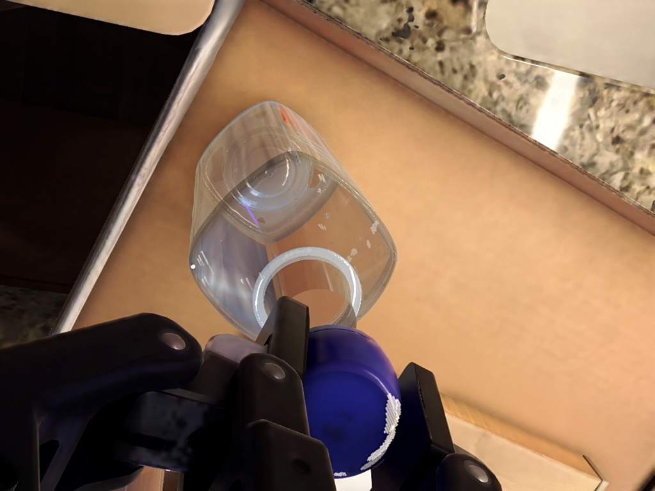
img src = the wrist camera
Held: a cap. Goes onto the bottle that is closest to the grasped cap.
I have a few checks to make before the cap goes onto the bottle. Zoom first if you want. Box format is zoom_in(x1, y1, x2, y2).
zoom_in(240, 250, 480, 490)
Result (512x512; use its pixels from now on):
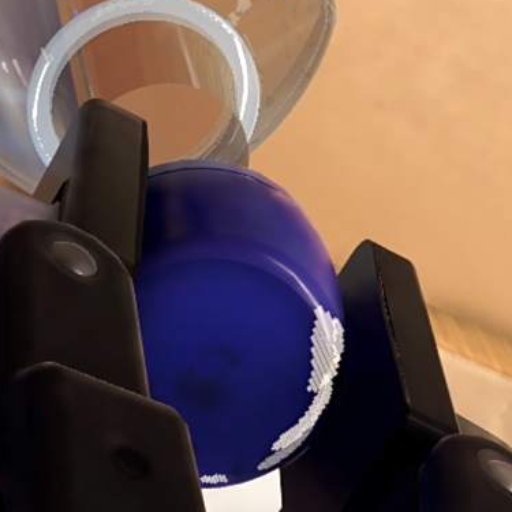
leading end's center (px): (195, 277)
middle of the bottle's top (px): (162, 164)
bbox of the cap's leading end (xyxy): [65, 155, 324, 394]
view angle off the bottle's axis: 29°
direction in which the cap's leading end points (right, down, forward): [-0.04, -0.24, 0.97]
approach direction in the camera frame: [-0.16, -0.35, 0.92]
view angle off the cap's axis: 25°
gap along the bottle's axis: 27 mm
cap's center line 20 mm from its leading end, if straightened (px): (227, 383)

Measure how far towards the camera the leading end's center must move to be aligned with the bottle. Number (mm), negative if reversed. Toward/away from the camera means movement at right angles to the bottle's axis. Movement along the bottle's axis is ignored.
1

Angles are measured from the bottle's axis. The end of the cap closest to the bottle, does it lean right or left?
It leans right.

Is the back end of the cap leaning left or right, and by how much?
Left, 4°

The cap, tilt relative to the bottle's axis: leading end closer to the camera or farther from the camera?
farther

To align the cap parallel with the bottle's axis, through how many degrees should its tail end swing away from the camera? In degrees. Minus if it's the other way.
8
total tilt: 9°
